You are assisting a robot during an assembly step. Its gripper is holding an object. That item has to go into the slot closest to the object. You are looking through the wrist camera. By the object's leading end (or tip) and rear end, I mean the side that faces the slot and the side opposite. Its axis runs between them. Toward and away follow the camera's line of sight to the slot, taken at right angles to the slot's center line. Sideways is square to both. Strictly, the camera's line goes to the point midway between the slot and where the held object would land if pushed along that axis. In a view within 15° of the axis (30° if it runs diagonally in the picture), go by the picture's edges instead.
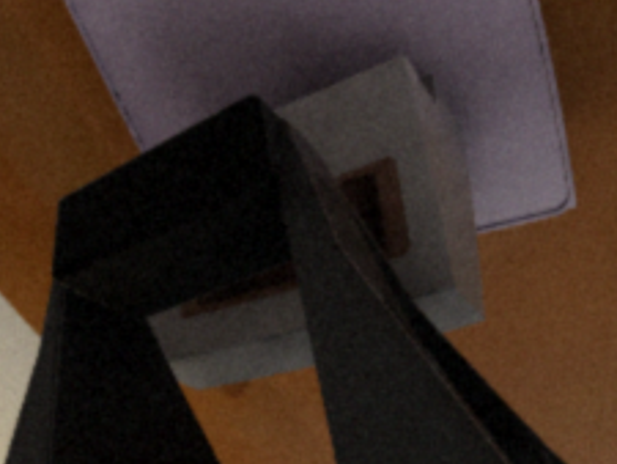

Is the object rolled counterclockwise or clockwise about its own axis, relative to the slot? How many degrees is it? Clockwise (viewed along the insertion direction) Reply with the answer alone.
5° counterclockwise

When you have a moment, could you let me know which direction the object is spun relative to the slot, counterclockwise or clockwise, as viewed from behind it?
Counterclockwise

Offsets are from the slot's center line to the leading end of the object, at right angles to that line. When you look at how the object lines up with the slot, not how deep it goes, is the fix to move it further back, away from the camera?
Yes

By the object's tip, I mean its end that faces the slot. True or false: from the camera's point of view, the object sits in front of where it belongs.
True

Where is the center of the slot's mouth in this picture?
[283, 242]

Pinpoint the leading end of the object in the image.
[227, 246]

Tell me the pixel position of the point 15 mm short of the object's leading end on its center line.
[181, 215]

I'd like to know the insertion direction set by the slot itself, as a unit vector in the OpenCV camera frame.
[0.54, 0.54, 0.65]

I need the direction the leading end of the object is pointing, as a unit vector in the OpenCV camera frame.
[0.55, 0.53, 0.65]

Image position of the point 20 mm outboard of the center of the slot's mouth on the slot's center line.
[237, 207]

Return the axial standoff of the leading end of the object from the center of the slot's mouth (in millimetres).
26

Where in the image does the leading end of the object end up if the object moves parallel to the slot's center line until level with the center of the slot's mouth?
[290, 289]

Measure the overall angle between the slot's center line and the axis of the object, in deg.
1
